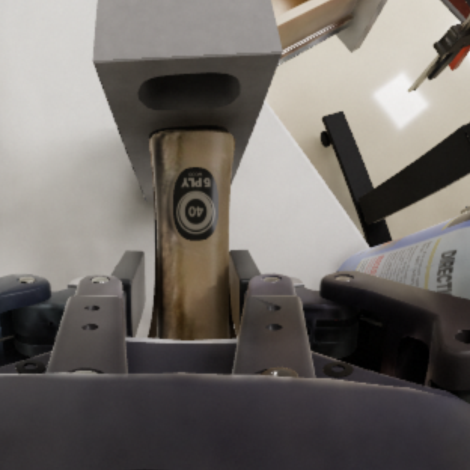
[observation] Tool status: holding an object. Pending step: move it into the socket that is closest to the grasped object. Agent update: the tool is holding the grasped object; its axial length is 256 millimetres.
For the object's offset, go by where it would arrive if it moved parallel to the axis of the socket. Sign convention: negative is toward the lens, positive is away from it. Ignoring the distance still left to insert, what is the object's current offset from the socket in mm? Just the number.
-11

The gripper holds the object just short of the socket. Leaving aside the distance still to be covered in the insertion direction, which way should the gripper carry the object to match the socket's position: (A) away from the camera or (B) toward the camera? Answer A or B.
A

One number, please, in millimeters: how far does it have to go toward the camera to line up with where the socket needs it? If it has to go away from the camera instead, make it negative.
-11 mm

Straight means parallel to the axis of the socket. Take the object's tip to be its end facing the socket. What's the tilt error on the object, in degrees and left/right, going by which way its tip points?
4° right

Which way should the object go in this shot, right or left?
It should go left.

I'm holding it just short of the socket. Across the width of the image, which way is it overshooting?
To the right.
